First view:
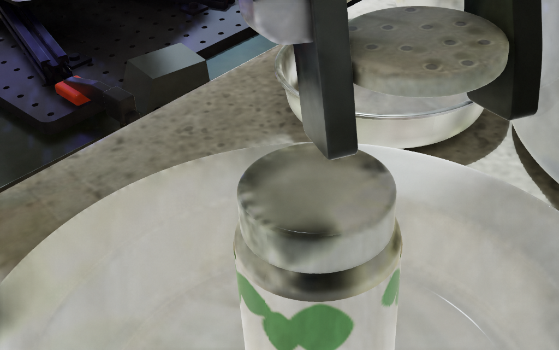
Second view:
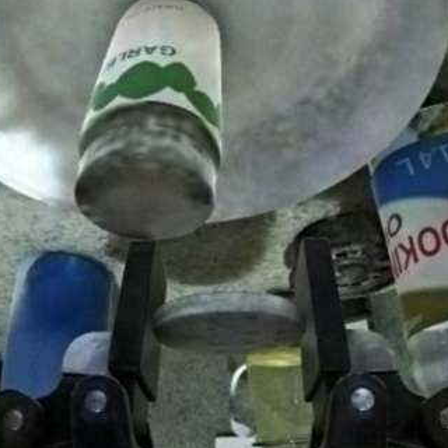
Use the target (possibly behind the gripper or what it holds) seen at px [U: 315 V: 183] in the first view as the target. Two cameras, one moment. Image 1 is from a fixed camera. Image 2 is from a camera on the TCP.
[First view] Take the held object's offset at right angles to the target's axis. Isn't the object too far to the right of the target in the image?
Yes

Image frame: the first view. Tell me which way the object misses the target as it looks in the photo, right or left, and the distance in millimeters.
Right, 23.5 millimeters

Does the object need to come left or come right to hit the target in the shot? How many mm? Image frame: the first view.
Left, 23.5 mm

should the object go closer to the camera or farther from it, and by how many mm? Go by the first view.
closer to the camera, 4.6 mm
